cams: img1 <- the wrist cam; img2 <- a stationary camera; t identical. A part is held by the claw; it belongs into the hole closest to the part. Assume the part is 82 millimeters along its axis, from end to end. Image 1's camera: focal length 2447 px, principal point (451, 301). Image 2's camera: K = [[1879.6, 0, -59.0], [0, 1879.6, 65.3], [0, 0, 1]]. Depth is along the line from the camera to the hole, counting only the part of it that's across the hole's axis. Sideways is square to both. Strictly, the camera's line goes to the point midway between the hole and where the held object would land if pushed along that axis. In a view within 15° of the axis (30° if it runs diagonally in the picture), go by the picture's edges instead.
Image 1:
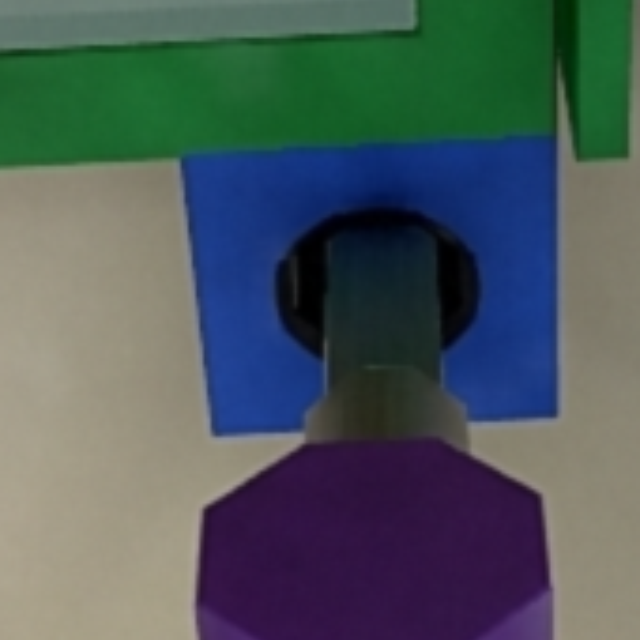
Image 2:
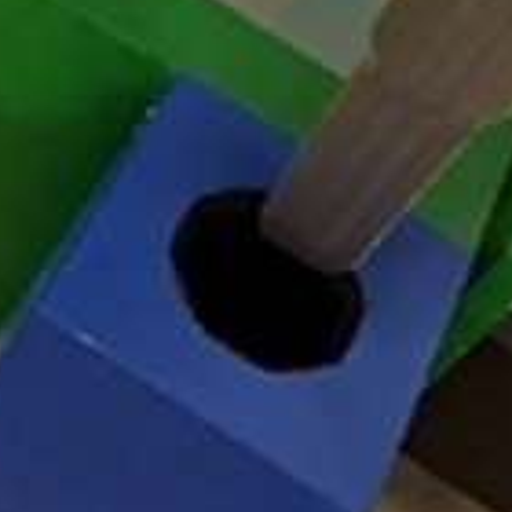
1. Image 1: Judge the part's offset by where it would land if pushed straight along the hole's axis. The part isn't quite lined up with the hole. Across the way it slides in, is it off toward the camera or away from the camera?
toward
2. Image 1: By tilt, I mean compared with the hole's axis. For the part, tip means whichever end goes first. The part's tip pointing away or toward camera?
away
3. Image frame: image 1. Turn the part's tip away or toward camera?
toward
